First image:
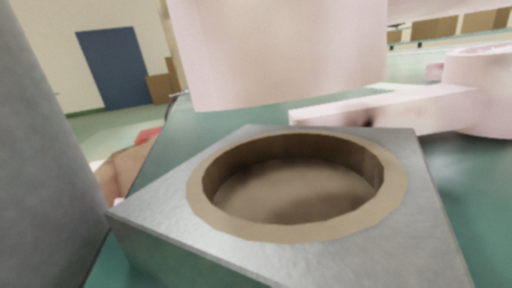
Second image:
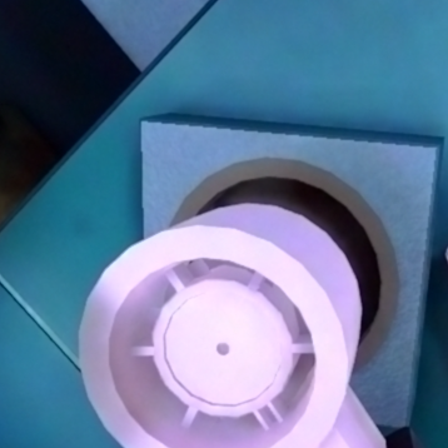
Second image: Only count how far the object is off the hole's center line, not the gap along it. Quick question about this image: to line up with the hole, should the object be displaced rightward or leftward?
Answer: It should be displaced leftward.
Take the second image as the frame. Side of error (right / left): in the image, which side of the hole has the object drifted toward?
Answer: Right
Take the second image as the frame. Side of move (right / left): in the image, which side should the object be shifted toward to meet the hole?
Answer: Left
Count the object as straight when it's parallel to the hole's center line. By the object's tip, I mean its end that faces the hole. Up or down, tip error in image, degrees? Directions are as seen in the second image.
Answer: Down 4°
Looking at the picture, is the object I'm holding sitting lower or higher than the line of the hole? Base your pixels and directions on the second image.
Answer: lower
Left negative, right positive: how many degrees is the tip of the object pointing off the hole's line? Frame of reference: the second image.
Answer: -5°
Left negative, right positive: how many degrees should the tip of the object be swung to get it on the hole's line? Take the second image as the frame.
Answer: 5°
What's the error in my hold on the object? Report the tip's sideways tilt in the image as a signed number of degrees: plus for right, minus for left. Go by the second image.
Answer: -5°
